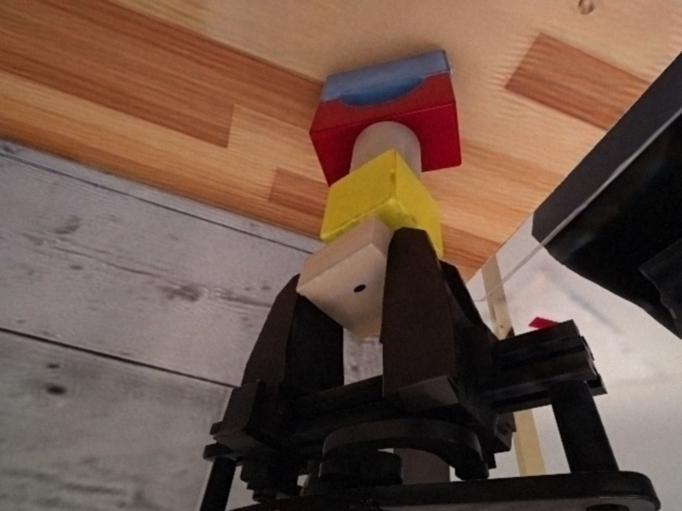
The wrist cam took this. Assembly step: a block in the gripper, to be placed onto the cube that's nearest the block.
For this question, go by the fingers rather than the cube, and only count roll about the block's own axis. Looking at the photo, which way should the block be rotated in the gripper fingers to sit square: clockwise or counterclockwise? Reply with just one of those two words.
clockwise
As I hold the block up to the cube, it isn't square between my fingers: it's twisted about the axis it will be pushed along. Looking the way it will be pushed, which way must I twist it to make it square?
Clockwise
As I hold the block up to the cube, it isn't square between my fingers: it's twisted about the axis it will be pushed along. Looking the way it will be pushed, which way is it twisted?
Counterclockwise
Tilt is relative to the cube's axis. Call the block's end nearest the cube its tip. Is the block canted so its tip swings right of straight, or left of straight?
Right
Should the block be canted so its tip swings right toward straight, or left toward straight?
Left
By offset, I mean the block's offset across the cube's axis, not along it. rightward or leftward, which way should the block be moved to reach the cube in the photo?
rightward
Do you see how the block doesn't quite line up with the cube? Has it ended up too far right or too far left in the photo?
It's ended up too far left.
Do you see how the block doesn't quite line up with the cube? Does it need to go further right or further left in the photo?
It needs to go further right.
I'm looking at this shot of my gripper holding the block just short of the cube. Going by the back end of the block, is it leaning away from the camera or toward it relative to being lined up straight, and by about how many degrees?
Toward the camera, 3°
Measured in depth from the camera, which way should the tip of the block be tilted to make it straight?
Toward the camera
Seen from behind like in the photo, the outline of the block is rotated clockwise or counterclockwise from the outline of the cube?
counterclockwise
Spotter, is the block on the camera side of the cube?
No
